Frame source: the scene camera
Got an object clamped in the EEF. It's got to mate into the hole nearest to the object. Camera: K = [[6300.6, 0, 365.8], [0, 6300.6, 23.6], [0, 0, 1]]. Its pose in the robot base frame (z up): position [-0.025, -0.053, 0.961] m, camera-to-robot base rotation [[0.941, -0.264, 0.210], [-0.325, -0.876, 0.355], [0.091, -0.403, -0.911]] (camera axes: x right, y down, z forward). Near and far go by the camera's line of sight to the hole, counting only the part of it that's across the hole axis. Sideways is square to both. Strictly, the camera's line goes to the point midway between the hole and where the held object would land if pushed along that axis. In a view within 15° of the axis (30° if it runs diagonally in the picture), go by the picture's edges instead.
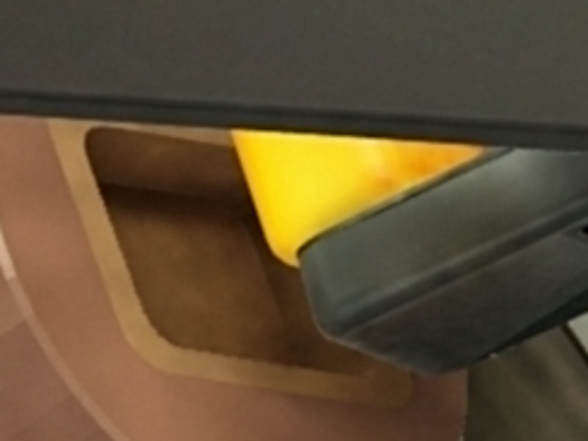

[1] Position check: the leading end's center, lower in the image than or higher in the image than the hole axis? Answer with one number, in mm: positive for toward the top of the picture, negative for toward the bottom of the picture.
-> -0.7
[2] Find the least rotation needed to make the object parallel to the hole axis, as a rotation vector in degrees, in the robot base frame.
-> [-1, -6, 1]
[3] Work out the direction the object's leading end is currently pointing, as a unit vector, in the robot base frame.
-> [-0.72, 0.03, -0.70]
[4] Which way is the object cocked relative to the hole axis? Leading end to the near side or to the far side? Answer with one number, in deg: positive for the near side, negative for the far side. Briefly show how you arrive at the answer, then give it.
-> If it were straight, the object would be seen about 54° from end-on
It's seen about 59° from end-on
Its tail end leans 59 - 54 = 5° to the far side, so its leading end points to the near side
Answer: 5
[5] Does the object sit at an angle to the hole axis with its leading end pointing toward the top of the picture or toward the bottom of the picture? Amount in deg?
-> Up, 4 deg
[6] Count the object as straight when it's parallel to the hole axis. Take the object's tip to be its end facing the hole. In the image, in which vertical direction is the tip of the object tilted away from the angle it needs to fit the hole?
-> Up
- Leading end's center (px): (322, 200)
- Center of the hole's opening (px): (232, 252)
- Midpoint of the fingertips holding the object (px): (318, 175)
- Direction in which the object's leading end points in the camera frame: [-0.75, 0.45, 0.49]
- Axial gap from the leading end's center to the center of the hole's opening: 9.2 mm
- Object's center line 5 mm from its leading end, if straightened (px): (368, 168)
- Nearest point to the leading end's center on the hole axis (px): (315, 193)
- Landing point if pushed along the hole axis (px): (238, 258)
